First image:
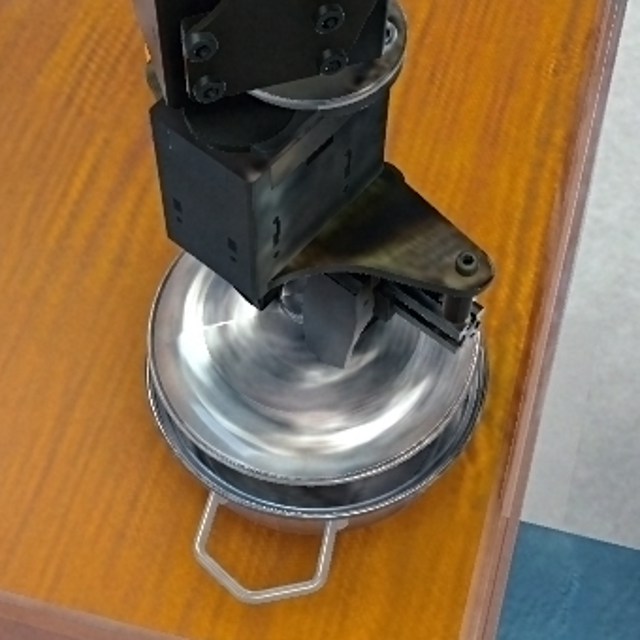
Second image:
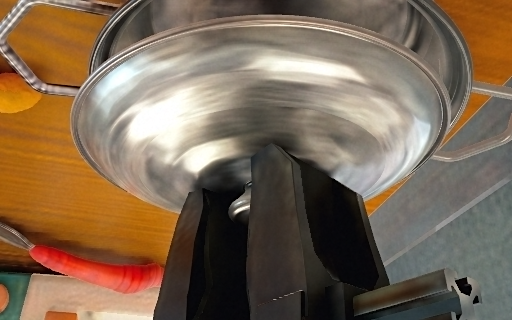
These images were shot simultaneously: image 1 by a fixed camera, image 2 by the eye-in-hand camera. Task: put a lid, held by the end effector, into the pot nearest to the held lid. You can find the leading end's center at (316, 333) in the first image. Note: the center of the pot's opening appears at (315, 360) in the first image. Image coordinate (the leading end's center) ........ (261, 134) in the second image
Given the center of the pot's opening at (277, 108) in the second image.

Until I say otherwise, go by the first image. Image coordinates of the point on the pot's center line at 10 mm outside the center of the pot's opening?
(315, 343)

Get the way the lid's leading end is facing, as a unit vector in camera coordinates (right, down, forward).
[0.09, 0.47, 0.88]

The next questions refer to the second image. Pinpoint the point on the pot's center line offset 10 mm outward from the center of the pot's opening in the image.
(277, 139)

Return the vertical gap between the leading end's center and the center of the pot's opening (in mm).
8.6

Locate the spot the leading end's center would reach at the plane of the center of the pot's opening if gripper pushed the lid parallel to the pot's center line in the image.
(262, 108)

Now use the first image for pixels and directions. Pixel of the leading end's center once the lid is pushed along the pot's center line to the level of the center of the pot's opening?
(316, 348)

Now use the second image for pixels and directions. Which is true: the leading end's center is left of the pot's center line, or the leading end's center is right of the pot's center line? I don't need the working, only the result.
Left

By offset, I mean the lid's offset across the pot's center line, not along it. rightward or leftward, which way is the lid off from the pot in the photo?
leftward

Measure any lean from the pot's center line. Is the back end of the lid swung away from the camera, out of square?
Yes

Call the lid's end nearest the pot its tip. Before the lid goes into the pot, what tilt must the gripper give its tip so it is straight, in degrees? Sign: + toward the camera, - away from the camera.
-3°

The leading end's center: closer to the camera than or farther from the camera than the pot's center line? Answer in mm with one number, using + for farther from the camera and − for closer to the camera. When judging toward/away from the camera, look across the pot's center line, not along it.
-0.1

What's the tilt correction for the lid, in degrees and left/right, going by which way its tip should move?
3° right

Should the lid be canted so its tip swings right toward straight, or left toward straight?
Right

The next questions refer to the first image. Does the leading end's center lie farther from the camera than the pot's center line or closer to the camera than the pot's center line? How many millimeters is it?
4.1 mm farther

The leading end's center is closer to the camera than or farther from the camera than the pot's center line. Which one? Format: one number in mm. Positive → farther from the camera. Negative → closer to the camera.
+4.1
